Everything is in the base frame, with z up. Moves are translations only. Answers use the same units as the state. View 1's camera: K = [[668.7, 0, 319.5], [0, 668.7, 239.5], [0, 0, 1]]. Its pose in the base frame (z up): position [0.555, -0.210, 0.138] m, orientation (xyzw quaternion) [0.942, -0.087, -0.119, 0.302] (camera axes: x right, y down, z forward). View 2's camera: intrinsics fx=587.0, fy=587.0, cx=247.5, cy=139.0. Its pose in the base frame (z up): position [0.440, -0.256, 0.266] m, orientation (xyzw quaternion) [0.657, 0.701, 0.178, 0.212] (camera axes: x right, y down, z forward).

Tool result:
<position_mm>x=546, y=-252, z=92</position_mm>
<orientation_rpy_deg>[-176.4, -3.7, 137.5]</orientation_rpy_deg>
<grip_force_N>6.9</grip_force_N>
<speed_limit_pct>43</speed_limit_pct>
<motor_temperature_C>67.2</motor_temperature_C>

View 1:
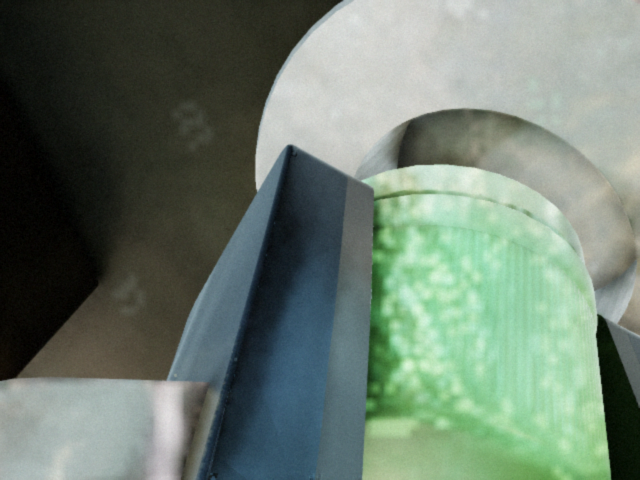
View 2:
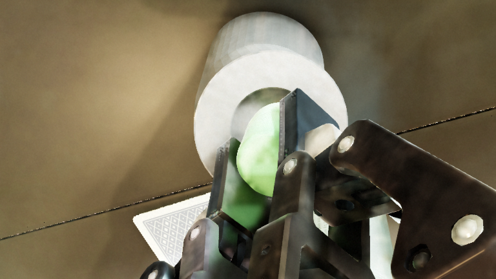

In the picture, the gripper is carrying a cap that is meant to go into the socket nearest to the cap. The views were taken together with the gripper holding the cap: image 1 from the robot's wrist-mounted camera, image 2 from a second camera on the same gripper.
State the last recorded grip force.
6.9 N
